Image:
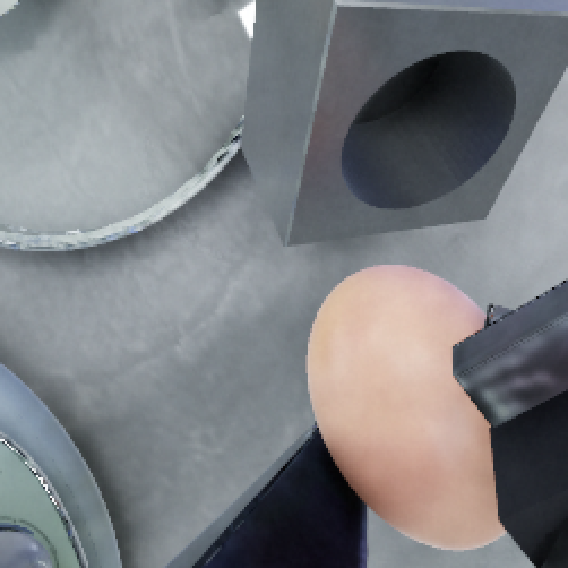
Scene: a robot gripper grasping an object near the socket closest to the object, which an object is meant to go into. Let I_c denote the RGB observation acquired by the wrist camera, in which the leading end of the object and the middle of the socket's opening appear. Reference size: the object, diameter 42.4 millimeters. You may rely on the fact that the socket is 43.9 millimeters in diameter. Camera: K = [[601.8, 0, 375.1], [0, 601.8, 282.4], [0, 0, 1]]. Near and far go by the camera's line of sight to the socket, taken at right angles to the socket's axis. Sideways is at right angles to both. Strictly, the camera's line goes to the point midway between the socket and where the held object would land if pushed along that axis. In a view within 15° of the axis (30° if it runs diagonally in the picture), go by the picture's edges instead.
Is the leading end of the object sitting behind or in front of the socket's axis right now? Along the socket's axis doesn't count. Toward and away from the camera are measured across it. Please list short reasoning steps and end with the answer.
Leading end at [357, 277], socket at [430, 138]
Gap along the axis ≈ 18.5 mm
Pushed straight in, it lands at [328, 219]
Its miss has a component of 15.6 px away from the viewer
Scale that way ≈ 2.76 px/mm
Offset = 15.6 / 2.76 = 5.7 mm
=> Behind
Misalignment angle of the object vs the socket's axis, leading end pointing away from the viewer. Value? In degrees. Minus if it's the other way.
-11
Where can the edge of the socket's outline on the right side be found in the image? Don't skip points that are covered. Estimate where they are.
[514, 87]
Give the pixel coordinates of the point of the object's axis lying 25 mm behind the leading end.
[408, 376]
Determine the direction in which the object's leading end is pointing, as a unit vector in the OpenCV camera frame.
[-0.43, -0.83, 0.35]
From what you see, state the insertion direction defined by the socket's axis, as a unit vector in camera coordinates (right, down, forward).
[-0.40, -0.76, 0.52]
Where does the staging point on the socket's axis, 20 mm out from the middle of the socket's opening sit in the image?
[472, 198]
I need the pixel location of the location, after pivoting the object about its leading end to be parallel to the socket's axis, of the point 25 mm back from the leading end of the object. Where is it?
[404, 370]
